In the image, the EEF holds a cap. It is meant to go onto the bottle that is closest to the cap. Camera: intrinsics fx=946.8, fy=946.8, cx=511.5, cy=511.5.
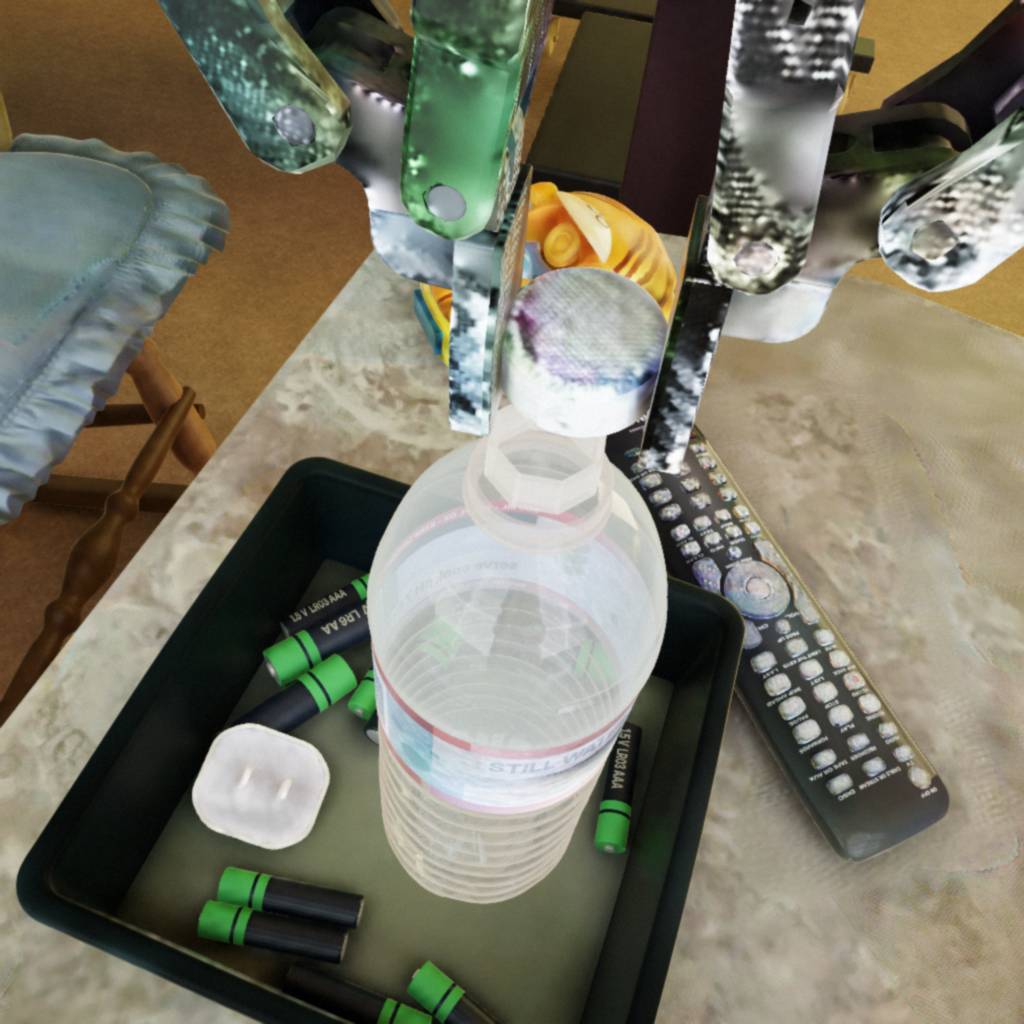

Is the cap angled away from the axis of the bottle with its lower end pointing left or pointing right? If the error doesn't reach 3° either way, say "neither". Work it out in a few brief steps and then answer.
Lower end at (579, 368)
10 mm back along its center line: (585, 330)
If it were straight, that would be at (589, 322)
The difference has a component of 2.2 px left
At about 6.47 px/mm, that's 2.2 / 6.47 = 0.3 mm
Its top leans asin(0.3 / 10) = 2° that way, so its lower end points right
So: neither
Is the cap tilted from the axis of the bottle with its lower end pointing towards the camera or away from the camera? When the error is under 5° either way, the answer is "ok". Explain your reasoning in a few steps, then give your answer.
Lower end at (579, 368)
10 mm back along its center line: (585, 330)
If it were straight, that would be at (589, 322)
The difference has a component of 7.2 px towards the camera
At about 4.34 px/mm, that's 7.2 / 4.34 = 1.7 mm
Its top leans asin(1.7 / 10) = 10° that way, so its lower end points away from the camera
So: Away
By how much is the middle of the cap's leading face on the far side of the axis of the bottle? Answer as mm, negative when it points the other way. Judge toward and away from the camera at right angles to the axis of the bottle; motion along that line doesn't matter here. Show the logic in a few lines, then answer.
Lower end at (579, 368), bottle at (547, 439)
Gap along the axis ≈ 14.7 mm
Pushed straight on, it lands at (567, 428)
Its miss has a component of 14.0 px away from the camera
Scale that way ≈ 4.25 px/mm
Offset = 14.0 / 4.25 = 3.3 mm
So: +3.3
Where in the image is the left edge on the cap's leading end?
(499, 354)
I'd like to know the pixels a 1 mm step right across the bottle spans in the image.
5.8
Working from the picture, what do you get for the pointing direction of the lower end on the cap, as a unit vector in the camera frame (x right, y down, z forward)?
[-0.03, 0.47, 0.88]
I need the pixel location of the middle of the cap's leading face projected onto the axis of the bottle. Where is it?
(559, 379)
